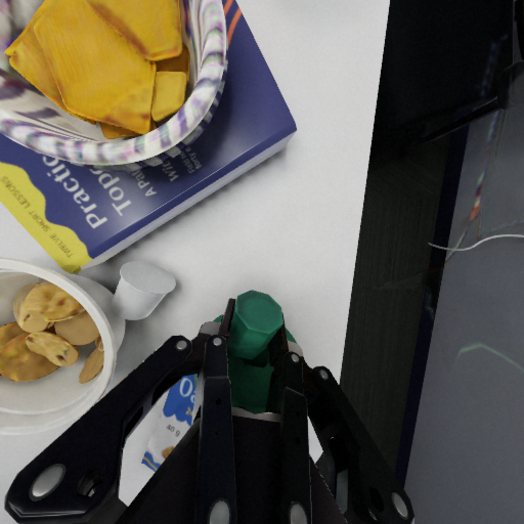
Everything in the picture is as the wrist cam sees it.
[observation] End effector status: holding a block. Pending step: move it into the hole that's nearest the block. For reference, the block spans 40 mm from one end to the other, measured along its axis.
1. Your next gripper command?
Swing the block's rear end 5° to the left and 8° away from the viewer, pivoting on its leading end. Shift the block 11 mm to the right and 4 mm away from the viewer. Then slide it straight in.
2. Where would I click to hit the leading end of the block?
(244, 336)
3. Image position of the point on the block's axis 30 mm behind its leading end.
(255, 315)
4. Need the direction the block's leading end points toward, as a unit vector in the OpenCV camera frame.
[-0.34, 0.78, 0.53]
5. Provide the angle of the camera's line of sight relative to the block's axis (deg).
34°
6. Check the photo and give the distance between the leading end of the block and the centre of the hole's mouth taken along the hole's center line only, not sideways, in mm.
10 mm
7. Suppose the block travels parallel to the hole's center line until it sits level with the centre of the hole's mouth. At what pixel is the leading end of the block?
(242, 344)
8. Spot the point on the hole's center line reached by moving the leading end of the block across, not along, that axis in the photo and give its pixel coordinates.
(257, 338)
